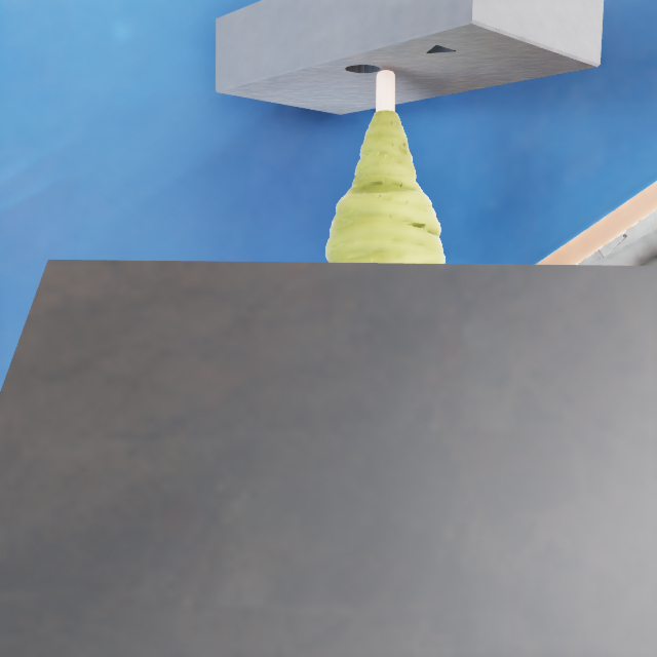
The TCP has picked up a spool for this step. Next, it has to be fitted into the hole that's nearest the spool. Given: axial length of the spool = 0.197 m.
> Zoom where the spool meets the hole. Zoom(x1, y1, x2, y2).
zoom(300, 40, 470, 210)
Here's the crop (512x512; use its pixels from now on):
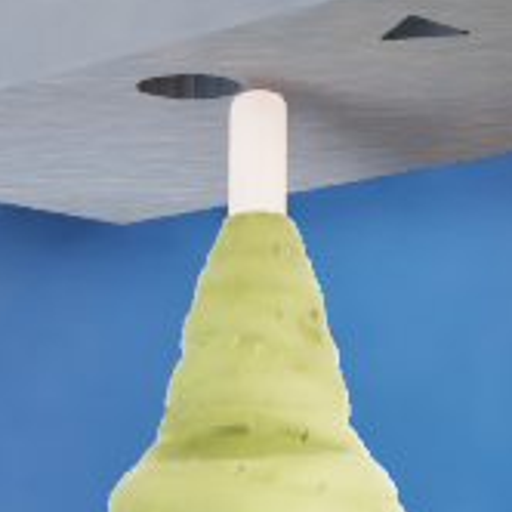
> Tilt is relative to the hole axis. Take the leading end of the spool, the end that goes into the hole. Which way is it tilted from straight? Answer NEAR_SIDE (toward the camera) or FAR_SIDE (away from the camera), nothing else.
FAR_SIDE
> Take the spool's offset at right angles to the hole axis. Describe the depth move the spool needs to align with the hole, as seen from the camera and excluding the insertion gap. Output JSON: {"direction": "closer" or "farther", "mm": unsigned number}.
{"direction": "farther", "mm": 2.0}
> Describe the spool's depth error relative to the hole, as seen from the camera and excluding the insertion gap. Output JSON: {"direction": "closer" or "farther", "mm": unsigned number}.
{"direction": "closer", "mm": 2.0}
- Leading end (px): (258, 99)
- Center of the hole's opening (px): (189, 87)
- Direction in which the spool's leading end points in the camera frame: [0.02, -1.00, 0.07]
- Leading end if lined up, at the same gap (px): (189, 104)
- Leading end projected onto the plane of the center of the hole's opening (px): (258, 81)
